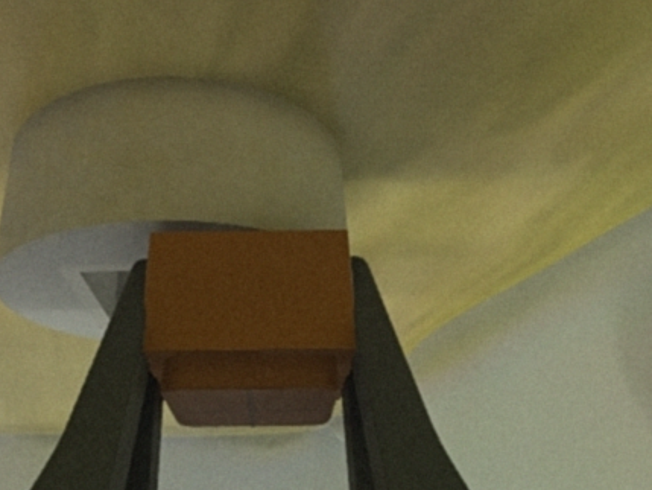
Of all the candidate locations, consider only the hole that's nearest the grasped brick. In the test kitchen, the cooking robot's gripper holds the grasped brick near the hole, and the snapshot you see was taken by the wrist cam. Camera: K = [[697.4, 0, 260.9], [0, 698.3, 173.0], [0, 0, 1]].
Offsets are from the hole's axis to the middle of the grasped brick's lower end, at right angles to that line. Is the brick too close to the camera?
Yes.
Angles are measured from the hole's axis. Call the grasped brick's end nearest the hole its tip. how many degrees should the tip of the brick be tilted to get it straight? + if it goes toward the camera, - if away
+2°
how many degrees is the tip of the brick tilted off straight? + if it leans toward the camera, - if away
-2°
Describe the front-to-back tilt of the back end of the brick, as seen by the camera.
Leaning toward the camera
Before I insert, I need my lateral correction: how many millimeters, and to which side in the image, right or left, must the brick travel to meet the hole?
14 mm, left
